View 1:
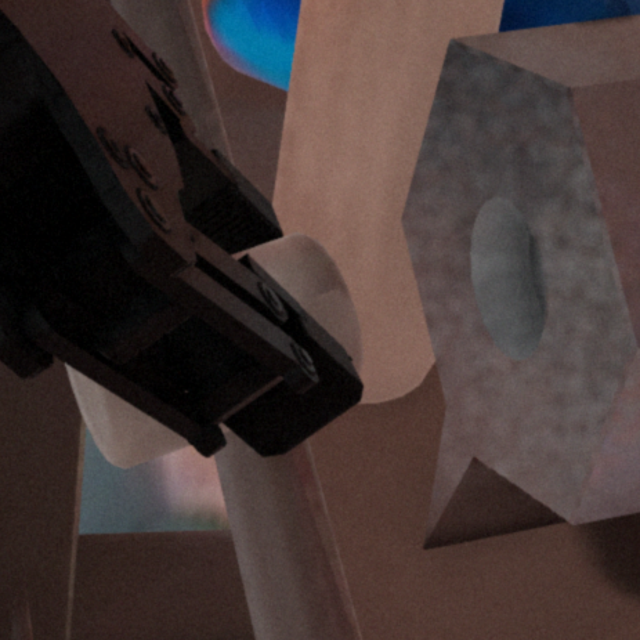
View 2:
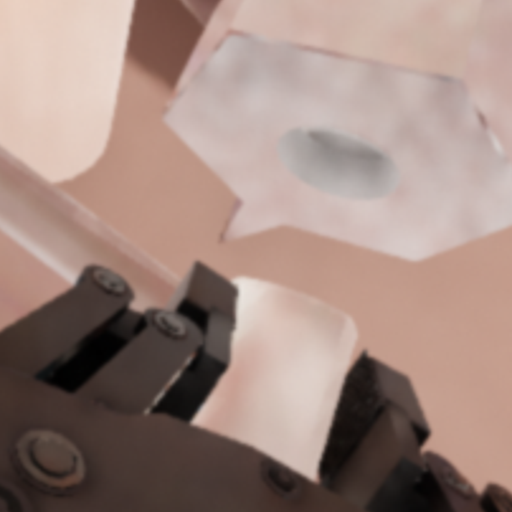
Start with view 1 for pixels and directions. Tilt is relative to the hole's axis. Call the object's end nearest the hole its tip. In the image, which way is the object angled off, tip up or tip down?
Tip up
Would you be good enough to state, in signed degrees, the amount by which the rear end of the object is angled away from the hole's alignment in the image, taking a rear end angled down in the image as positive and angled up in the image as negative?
+9.8°
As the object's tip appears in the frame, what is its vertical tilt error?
Tip tilted up
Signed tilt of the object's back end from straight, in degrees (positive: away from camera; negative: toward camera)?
+5.0°
